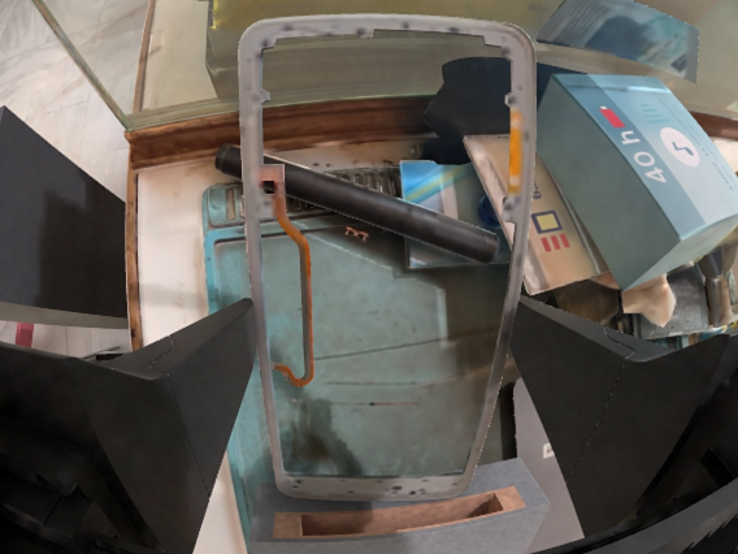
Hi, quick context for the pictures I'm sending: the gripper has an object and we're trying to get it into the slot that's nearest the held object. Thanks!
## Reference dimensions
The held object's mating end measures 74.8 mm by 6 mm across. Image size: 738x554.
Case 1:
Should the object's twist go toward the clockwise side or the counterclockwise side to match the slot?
counterclockwise
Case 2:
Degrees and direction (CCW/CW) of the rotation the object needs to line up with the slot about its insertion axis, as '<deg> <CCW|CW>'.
7 CCW
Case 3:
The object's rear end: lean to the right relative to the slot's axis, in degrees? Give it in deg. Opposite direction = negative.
1
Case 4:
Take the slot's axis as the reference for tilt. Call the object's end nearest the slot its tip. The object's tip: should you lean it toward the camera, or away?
toward
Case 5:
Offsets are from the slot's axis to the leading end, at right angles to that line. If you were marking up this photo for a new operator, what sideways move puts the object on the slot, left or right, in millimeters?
Right, 13.7 mm
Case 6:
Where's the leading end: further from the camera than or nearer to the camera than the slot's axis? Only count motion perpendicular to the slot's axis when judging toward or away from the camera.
Further
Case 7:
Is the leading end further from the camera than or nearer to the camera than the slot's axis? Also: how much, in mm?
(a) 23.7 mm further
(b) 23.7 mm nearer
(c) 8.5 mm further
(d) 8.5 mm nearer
c
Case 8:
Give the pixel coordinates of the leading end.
(373, 495)
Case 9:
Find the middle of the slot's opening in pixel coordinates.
(405, 518)
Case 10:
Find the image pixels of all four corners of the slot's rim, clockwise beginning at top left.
(300, 514), (494, 492), (504, 510), (300, 535)
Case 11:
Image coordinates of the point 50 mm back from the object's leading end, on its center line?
(381, 406)
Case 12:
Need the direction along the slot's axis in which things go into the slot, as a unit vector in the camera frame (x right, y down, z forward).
[0.01, 0.98, 0.18]
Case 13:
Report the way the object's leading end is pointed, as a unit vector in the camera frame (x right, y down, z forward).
[0.02, 0.96, 0.27]
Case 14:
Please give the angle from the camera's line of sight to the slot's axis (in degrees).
38°
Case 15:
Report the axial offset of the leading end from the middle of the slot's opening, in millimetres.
2.6 mm
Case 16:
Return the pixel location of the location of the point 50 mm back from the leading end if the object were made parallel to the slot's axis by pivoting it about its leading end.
(381, 398)
